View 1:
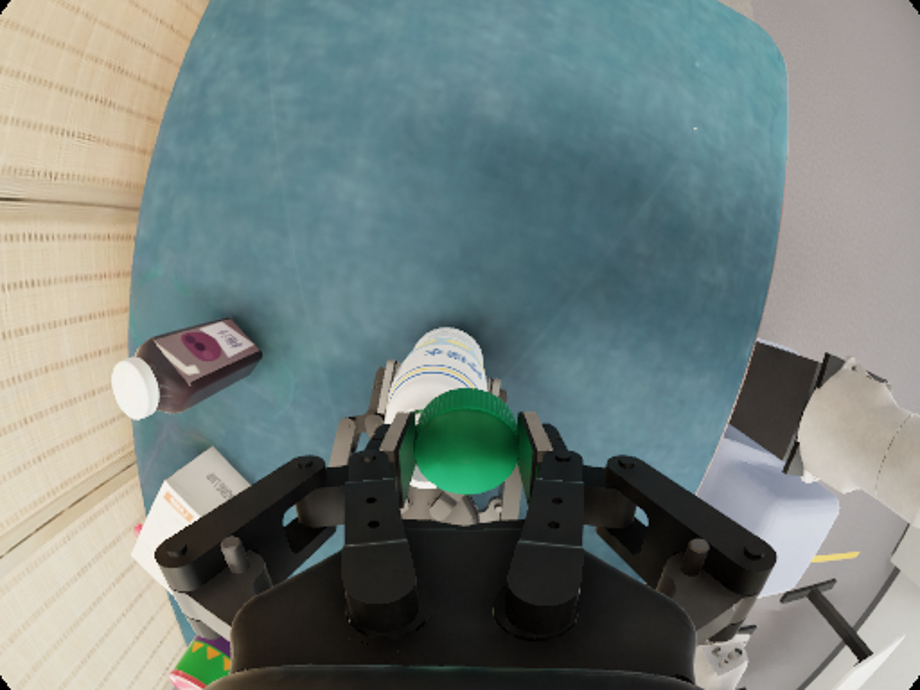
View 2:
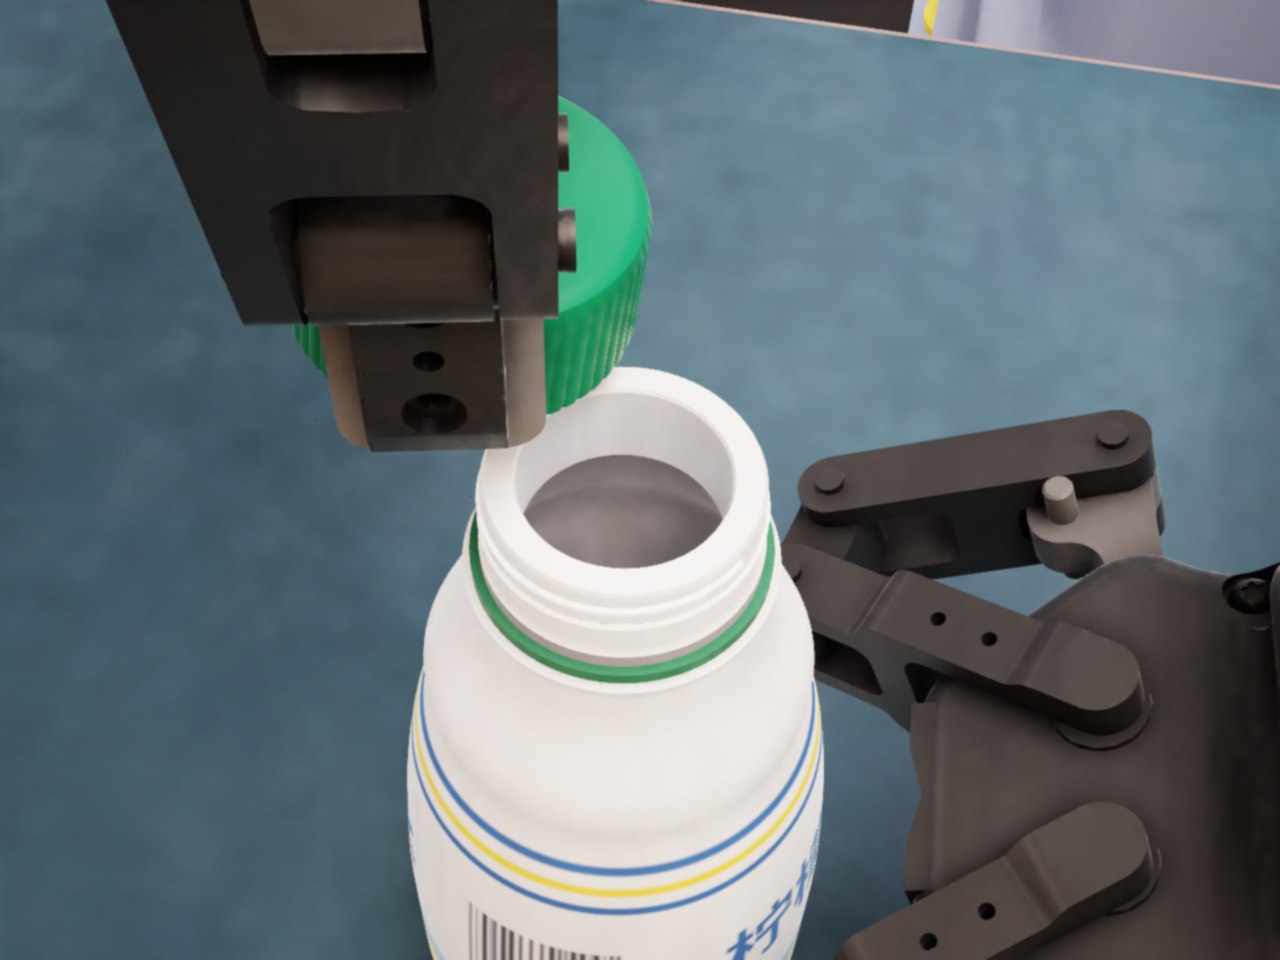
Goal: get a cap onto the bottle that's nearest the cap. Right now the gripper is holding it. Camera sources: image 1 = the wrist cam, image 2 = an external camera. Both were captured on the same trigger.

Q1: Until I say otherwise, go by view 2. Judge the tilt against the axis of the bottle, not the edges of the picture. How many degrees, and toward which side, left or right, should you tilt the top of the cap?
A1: 7 degrees, left
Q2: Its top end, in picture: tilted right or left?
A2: right
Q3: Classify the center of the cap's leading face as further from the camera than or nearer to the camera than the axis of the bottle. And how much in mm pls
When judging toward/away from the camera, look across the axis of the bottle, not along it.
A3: 20 mm further
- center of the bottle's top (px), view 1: (424, 458)
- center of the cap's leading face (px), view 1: (466, 432)
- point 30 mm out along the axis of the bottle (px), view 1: (415, 493)
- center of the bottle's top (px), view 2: (624, 474)
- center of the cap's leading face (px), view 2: (461, 292)
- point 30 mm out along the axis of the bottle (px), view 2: (628, 303)
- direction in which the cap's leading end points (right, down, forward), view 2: [-0.14, 0.60, 0.79]
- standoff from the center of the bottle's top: 11 mm
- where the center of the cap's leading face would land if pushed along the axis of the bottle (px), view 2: (467, 351)
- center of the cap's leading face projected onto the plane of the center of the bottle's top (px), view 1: (467, 422)
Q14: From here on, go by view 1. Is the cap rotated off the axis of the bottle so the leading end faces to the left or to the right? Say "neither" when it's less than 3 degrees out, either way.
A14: neither
